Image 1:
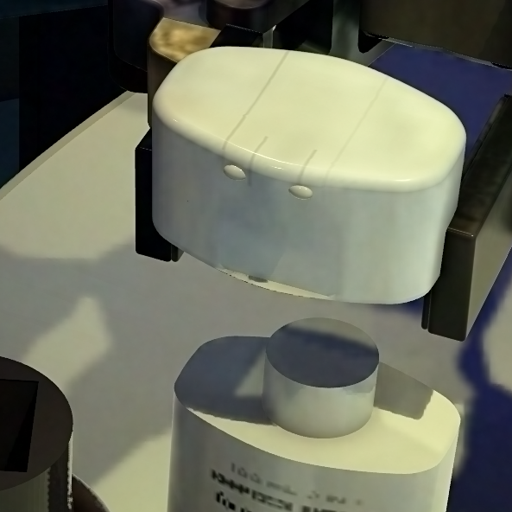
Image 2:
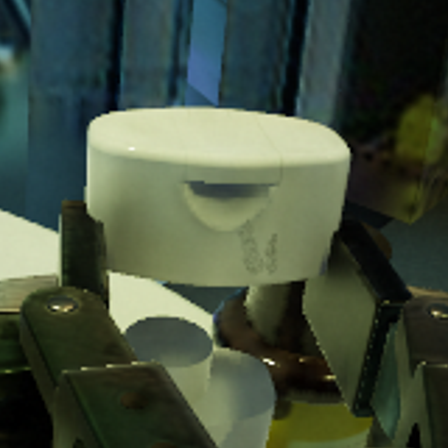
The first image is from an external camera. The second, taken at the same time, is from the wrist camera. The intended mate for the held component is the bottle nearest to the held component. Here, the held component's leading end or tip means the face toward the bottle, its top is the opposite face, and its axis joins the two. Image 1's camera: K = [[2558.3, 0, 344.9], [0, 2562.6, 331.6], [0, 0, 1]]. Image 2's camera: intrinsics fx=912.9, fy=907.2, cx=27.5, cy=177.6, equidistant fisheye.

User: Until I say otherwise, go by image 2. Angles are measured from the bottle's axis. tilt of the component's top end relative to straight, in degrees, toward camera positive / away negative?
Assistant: -4°

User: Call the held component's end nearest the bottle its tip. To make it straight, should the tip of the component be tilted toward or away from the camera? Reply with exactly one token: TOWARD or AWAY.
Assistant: AWAY

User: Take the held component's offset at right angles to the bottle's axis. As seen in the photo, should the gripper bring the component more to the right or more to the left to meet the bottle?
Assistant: It should bring it more to the left.

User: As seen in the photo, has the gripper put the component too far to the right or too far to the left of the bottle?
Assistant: It has put it too far to the right.

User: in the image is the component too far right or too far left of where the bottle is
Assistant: too far right
